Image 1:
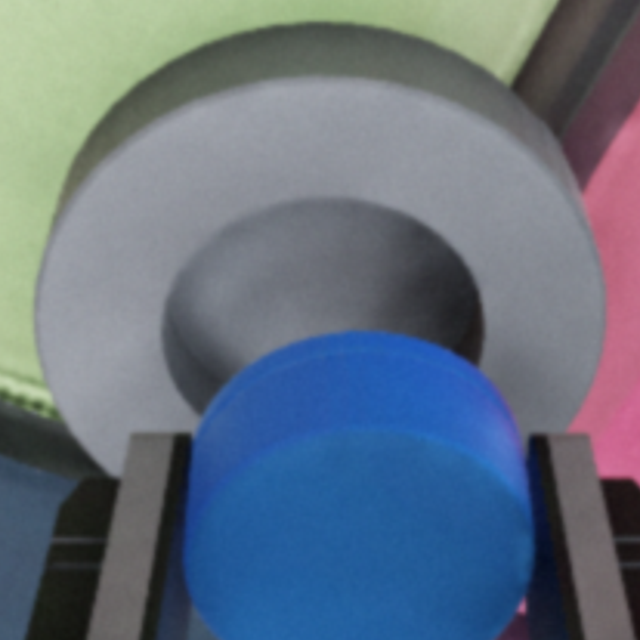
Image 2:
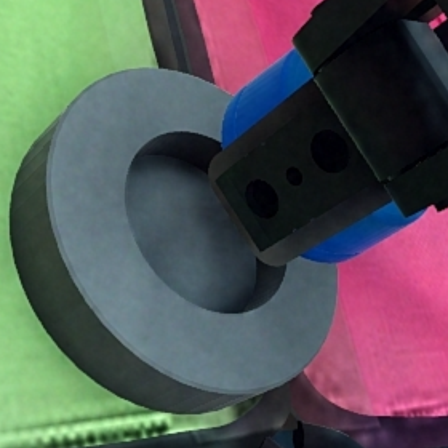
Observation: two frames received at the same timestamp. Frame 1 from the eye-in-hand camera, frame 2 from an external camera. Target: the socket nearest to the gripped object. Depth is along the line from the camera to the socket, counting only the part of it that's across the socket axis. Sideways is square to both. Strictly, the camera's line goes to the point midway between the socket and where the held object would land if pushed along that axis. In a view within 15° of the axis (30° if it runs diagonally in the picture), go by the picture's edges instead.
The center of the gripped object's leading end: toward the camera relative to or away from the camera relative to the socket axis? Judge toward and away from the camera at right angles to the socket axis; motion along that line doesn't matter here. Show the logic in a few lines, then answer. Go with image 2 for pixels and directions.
Image 2: leading end at (299, 172), socket at (211, 219)
Image 1: leading end at (358, 463), socket at (325, 336)
Let g be the gap along the axis, d the offset away from image 2's camera, and s the offset downward in image 2
s ≈ 2.2 mm
In image 2 it looks 19.9 mm out along the axis: 0.71 g + 0.7 d - 0.01 s = 19.9
In image 1 it looks 3.9 mm across the axis (right is positive): 1.0 d + 0.04 s = 3.9
Solving: g = 24.3 mm, d = 3.8 mm
=> away
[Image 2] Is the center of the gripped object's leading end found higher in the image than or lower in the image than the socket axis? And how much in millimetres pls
lower, 2.2 mm
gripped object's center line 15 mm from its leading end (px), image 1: (360, 547)
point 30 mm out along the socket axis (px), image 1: (326, 482)
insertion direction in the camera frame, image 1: [-0.08, -0.51, 0.86]
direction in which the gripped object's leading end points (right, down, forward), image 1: [-0.08, -0.50, 0.86]
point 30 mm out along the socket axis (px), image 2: (303, 156)
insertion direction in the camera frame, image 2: [-0.63, 0.40, 0.67]
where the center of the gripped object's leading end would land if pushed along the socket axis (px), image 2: (227, 221)
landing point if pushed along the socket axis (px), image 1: (354, 348)
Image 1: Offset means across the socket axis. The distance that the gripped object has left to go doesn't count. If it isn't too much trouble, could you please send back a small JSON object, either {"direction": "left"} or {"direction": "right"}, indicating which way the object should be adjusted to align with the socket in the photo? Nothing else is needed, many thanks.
{"direction": "left"}
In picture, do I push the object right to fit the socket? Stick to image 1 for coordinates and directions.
No
